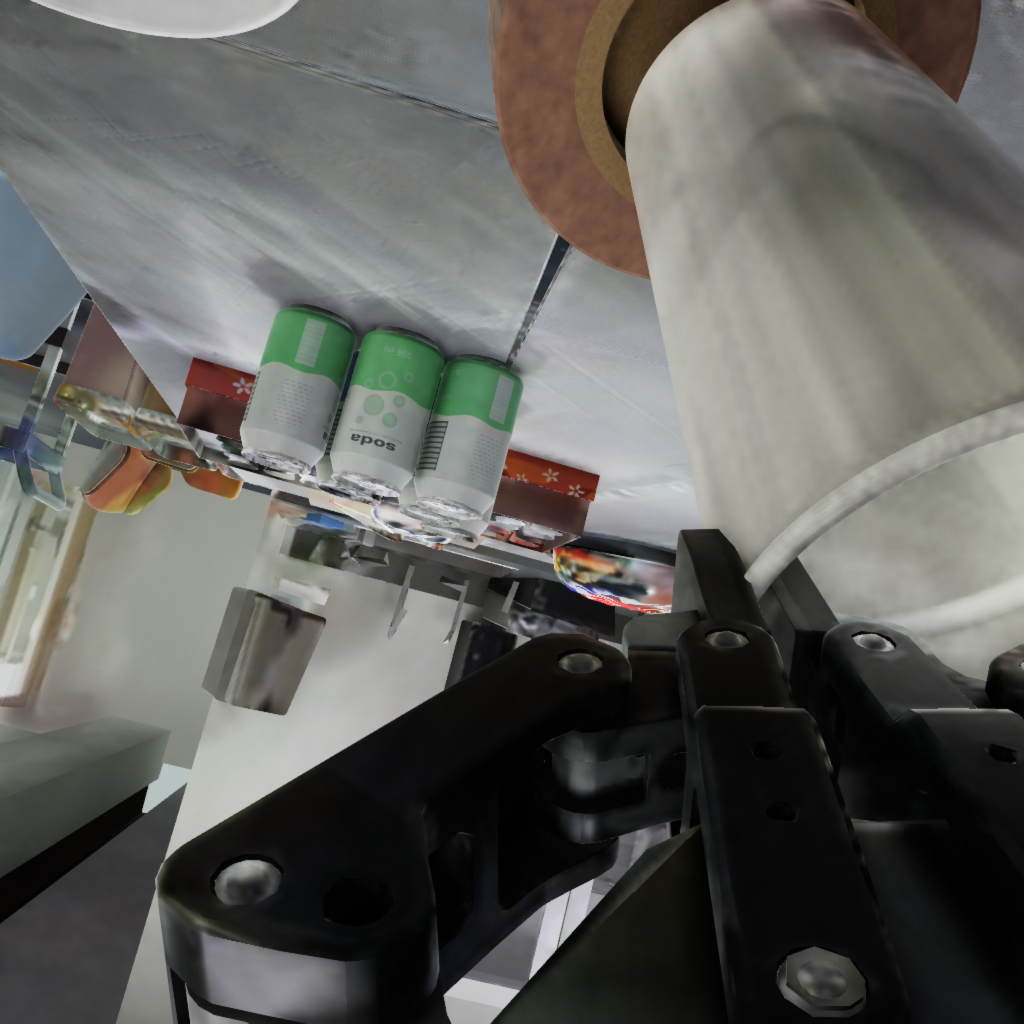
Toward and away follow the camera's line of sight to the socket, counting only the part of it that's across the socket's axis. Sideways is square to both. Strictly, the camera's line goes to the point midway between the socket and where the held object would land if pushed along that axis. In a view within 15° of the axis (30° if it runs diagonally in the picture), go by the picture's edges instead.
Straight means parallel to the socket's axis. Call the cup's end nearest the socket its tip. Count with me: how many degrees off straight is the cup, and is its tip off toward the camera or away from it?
4.7 degrees, toward the camera.
